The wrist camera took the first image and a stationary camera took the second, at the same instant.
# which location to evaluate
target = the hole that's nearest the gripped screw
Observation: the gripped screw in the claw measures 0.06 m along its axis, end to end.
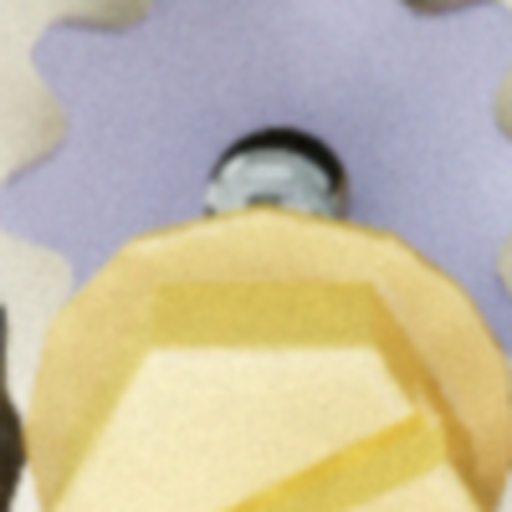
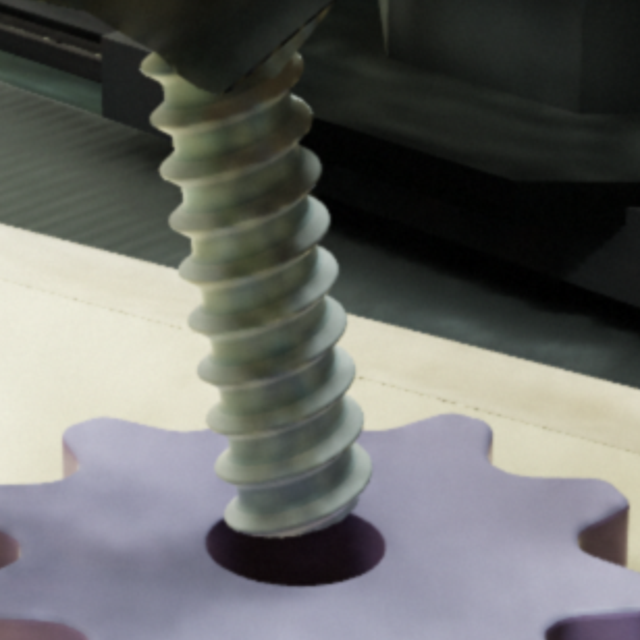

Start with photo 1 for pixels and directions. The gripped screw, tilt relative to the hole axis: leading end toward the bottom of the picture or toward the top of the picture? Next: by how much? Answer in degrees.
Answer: Up, 9 degrees
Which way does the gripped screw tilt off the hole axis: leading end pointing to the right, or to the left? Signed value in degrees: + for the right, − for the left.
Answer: 1
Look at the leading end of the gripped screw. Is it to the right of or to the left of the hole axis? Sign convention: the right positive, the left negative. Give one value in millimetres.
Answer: 0
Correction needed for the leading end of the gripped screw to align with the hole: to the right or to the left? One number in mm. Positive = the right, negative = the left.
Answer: 0
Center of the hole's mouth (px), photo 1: [278, 198]
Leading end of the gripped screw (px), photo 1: [276, 203]
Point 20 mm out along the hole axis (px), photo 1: [282, 243]
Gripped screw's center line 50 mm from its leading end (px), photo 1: [271, 457]
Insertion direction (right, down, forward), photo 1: [0.12, -0.22, 0.97]
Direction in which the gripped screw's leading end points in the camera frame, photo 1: [0.14, -0.37, 0.92]
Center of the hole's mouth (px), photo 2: [295, 542]
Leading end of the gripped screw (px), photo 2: [295, 512]
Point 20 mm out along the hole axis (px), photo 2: [295, 296]
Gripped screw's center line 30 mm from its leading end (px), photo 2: [228, 140]
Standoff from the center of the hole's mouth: 2 mm
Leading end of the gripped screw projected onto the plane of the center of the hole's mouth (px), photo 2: [295, 540]
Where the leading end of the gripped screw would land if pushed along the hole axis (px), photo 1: [275, 198]
